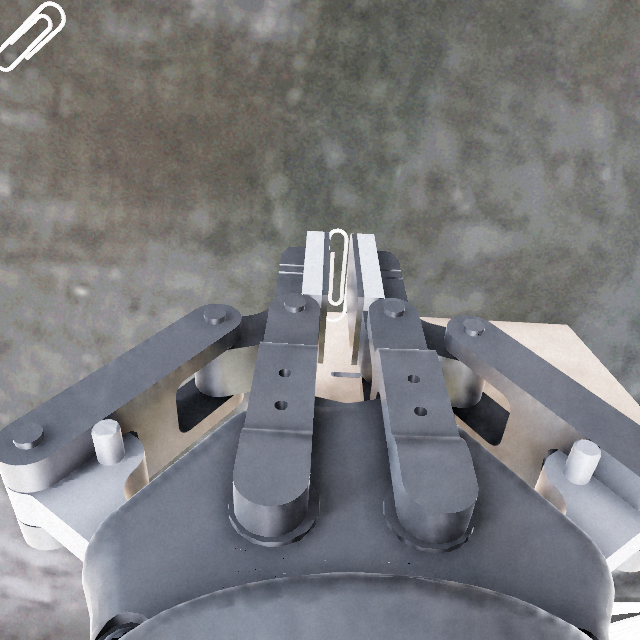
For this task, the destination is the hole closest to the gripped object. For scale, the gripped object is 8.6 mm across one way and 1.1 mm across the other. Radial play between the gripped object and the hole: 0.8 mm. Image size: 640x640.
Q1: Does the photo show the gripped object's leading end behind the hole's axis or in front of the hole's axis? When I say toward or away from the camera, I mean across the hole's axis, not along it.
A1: Behind

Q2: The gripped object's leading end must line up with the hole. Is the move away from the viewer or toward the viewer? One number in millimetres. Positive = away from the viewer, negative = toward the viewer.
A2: -9.4

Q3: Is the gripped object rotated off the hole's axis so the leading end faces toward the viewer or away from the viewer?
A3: Toward

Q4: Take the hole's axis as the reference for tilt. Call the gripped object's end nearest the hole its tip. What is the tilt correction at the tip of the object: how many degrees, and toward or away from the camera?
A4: 11.6° away from the camera

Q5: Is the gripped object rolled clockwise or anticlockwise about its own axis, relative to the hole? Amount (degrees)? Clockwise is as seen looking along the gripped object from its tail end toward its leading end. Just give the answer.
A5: Anticlockwise, 1.9°

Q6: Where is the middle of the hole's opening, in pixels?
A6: (349, 375)

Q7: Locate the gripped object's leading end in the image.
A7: (332, 321)

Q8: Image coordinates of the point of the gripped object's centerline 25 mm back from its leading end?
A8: (339, 242)

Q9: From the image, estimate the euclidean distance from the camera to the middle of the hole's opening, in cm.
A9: 19.3 cm

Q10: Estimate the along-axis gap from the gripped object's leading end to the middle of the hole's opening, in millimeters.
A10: 13.2 mm

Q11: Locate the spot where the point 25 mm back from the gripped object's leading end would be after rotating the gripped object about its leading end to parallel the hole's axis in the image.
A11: (338, 245)

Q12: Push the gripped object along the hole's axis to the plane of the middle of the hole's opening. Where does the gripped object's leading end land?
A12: (329, 359)
